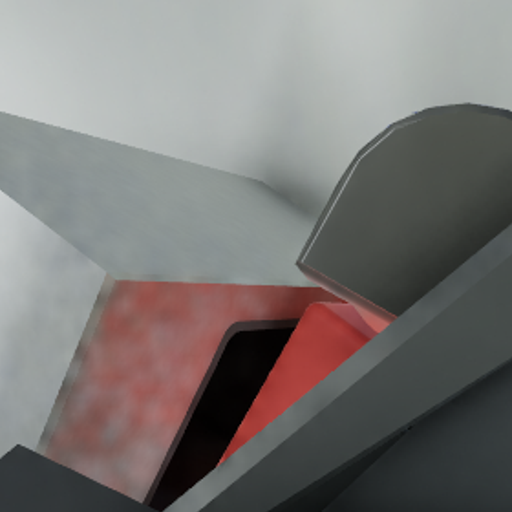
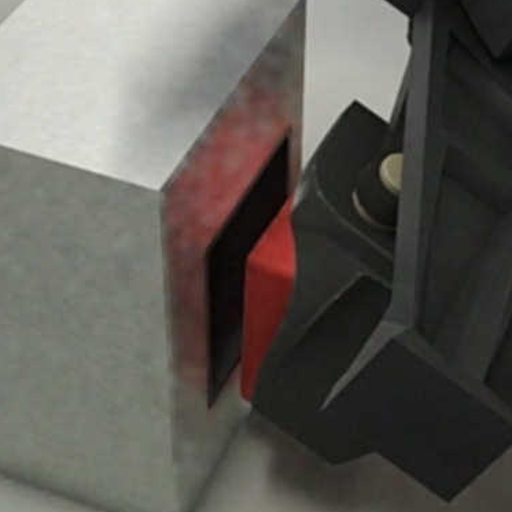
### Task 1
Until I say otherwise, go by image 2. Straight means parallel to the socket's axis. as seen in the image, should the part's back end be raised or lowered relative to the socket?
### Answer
it should be raised.
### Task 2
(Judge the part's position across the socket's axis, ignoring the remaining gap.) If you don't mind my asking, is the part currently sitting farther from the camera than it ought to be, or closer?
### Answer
farther
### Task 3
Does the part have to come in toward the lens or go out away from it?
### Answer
in
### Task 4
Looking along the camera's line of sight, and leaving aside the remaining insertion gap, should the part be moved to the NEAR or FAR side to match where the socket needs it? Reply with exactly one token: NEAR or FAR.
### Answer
NEAR
